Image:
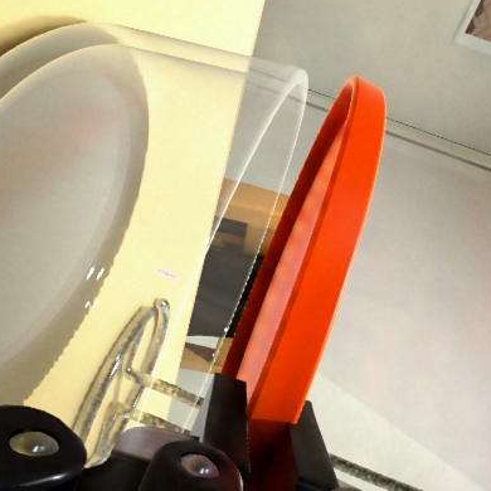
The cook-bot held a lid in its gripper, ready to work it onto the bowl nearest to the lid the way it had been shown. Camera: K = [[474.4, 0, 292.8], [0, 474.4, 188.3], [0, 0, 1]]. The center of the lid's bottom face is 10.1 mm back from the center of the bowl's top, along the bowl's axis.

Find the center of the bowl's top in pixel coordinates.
(228, 292)
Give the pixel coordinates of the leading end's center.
(260, 295)
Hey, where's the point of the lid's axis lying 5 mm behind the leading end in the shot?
(273, 300)
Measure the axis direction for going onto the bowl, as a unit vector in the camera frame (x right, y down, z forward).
[-0.93, -0.36, 0.04]
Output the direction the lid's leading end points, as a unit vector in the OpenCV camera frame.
[-0.93, -0.37, -0.05]
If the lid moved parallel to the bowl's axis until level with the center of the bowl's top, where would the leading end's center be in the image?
(233, 284)
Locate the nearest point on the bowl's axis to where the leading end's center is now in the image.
(256, 303)
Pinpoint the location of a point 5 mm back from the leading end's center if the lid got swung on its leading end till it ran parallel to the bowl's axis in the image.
(273, 300)
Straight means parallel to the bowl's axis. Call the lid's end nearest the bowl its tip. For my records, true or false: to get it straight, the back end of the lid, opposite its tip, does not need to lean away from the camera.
True
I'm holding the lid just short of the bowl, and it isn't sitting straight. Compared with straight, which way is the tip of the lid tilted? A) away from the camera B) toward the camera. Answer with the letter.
B
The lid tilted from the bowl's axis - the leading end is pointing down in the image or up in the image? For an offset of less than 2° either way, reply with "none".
none
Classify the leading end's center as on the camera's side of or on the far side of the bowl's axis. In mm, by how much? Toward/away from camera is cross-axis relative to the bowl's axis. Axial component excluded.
Hard to tell from this view: probably between 6.0 mm to the camera's side and 14.0 mm to the far side. A closer look or another angle would help.
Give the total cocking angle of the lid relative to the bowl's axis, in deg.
5.2
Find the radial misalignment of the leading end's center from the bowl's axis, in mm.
7.2
